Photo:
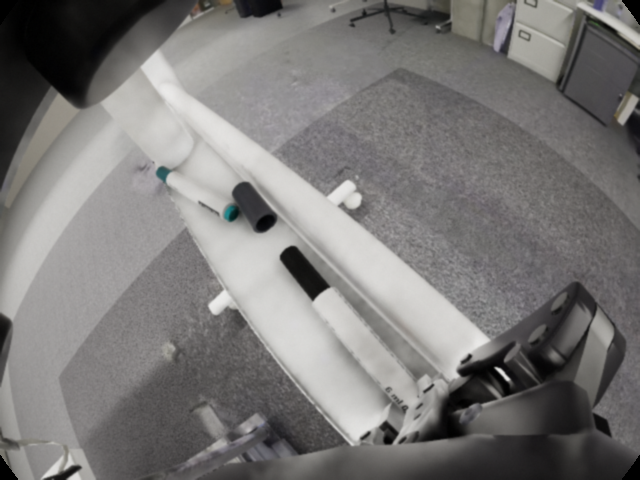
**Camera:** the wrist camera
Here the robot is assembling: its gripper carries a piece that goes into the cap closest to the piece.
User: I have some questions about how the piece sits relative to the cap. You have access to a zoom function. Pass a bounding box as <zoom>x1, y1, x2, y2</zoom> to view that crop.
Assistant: <zoom>220, 170, 340, 290</zoom>
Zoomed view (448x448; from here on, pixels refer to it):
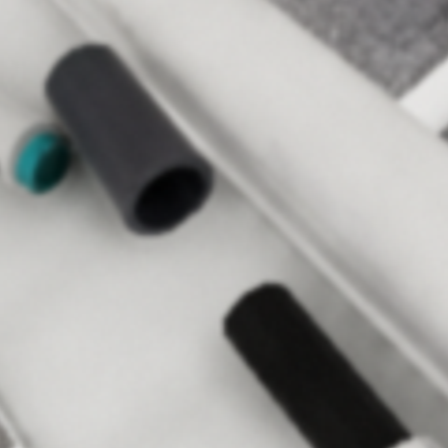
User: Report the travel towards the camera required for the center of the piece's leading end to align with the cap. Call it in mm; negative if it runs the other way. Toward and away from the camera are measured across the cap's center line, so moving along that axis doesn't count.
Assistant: 1.7
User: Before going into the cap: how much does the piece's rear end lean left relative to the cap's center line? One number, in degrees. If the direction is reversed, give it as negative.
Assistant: -1.5
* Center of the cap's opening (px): (168,196)
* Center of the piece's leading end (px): (254,310)
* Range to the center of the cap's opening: 19.0 cm
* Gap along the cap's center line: 30.2 mm
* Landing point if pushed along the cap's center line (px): (172,200)
